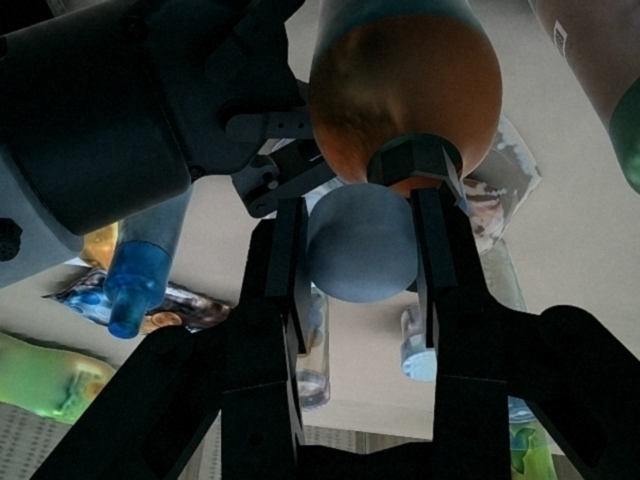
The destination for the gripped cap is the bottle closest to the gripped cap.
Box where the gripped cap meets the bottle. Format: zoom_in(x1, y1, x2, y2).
zoom_in(190, 100, 480, 390)
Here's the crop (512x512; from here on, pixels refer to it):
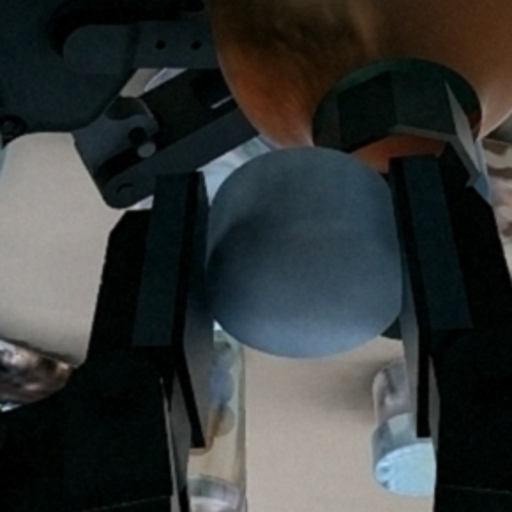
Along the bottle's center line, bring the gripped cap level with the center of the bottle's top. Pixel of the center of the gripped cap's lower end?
(301, 201)
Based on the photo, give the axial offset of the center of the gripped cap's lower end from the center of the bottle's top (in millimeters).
3.6 mm
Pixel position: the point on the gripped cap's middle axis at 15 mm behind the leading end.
(305, 285)
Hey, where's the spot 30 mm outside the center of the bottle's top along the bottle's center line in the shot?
(426, 334)
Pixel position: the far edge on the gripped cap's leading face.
(312, 282)
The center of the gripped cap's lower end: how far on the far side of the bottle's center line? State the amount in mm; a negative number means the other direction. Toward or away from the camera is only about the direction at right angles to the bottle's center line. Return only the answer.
+1.3
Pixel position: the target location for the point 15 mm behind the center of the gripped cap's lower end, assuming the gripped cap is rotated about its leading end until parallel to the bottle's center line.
(307, 289)
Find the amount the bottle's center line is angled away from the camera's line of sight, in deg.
44 degrees
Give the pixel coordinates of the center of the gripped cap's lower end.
(302, 217)
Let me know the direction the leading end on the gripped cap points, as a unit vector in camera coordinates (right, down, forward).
[0.03, -0.69, 0.72]
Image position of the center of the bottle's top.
(401, 183)
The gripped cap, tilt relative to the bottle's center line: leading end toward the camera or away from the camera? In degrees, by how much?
away, 3 degrees
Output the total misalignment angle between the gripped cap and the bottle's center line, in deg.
3 degrees
